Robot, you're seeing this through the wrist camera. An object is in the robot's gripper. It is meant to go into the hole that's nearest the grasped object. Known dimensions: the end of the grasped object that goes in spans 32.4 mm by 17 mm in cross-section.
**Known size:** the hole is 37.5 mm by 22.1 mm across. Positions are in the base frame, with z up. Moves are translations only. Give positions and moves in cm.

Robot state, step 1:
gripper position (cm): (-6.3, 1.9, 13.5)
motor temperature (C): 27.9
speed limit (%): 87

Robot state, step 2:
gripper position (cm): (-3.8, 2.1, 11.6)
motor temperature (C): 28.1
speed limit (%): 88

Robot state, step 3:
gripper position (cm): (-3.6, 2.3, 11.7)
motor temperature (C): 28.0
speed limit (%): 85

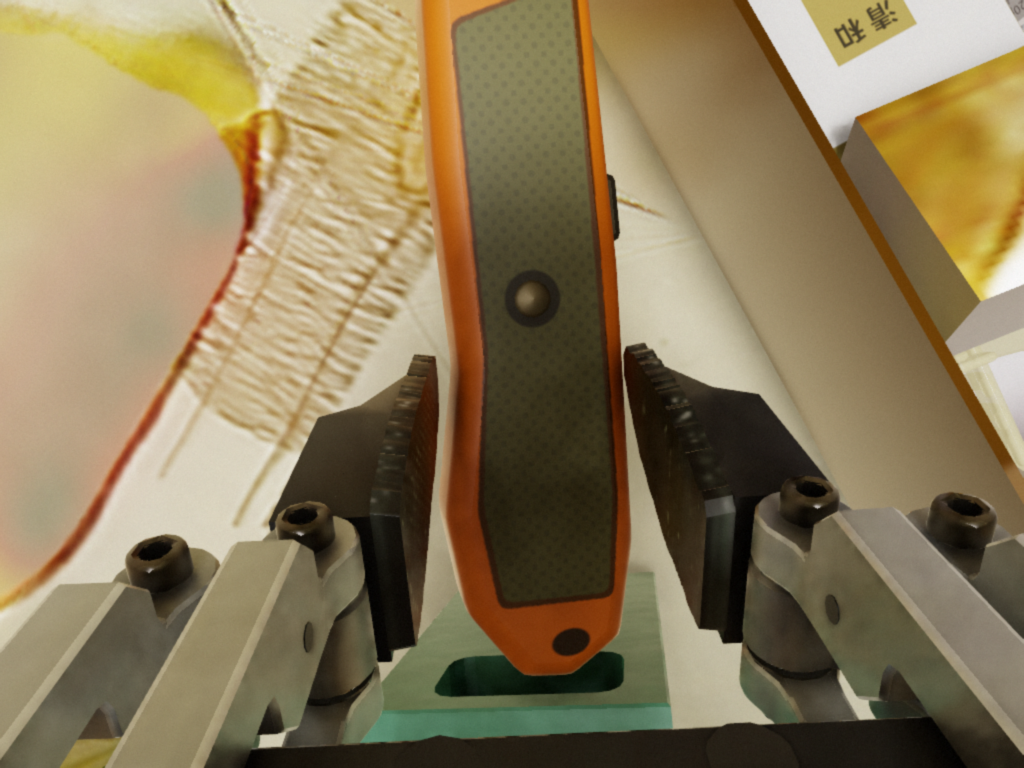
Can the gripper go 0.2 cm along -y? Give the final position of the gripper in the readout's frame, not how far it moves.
(-3.6, 2.1, 11.7)
